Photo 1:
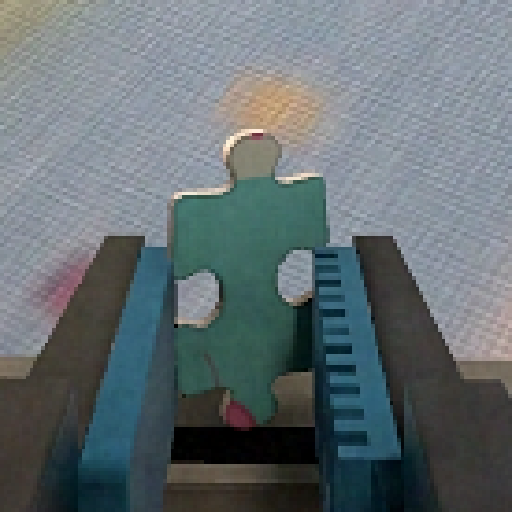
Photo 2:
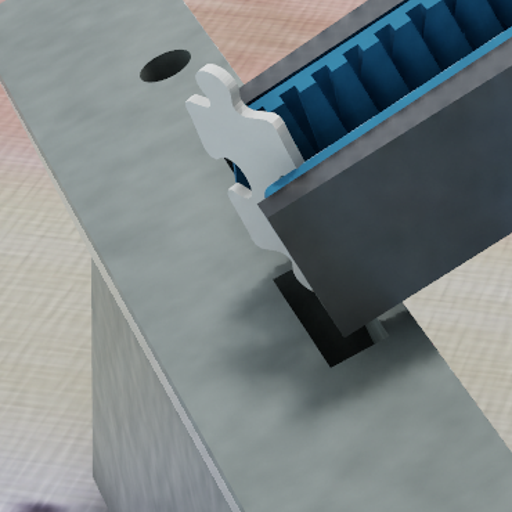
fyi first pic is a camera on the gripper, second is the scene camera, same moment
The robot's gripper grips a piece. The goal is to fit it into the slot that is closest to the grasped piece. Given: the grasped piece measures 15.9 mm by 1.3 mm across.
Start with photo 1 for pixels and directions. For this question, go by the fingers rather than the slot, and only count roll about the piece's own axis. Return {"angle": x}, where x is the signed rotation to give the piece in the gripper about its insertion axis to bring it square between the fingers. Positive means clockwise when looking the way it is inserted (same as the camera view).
{"angle": 25}
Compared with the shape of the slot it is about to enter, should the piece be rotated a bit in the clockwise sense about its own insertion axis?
Yes
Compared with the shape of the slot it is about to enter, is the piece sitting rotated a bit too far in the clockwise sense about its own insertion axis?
No
